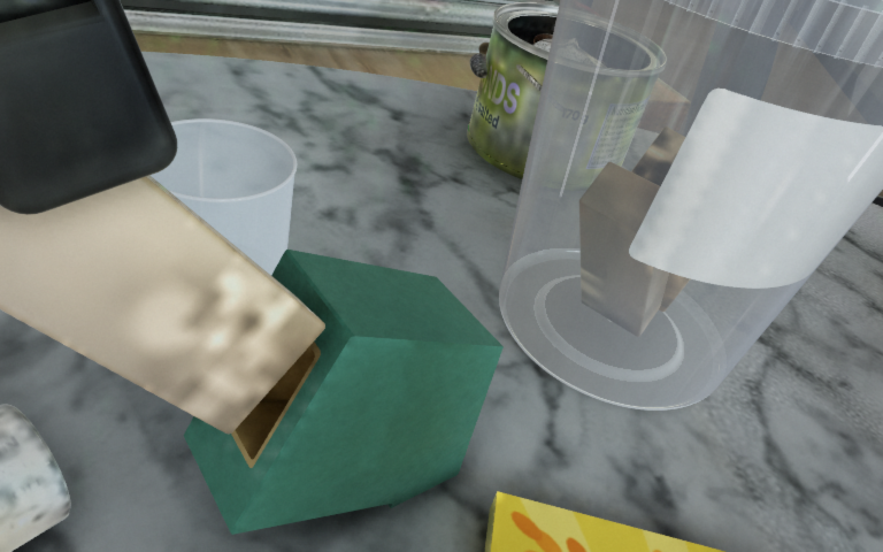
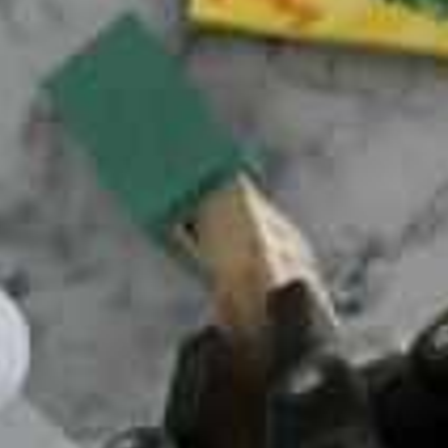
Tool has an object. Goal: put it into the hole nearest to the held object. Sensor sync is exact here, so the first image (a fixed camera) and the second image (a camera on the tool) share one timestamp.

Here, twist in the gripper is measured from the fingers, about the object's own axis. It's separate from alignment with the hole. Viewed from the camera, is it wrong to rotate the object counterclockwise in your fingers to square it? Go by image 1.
Yes
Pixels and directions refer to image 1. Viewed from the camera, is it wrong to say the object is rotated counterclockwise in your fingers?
No
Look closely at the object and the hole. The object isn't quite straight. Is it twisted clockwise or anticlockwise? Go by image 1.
anticlockwise
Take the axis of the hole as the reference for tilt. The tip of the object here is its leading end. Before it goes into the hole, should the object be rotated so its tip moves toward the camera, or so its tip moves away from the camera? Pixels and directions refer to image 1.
It should be rotated so its tip moves toward the camera.
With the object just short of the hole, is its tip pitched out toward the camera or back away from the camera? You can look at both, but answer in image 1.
Back away from the camera
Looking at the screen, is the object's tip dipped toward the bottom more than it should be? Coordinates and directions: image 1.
Yes
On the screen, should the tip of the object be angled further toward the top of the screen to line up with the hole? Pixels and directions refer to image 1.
Yes
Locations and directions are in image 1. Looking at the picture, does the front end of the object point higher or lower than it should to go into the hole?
lower
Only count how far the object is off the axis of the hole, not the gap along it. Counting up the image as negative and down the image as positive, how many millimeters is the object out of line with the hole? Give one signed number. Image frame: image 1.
-3.4 mm
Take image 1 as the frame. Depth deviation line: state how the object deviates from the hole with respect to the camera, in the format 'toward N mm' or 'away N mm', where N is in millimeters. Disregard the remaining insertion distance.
toward 10.3 mm
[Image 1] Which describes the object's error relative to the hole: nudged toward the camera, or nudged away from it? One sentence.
It's nudged toward the camera.
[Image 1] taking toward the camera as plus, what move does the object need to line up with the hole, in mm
-10.3 mm
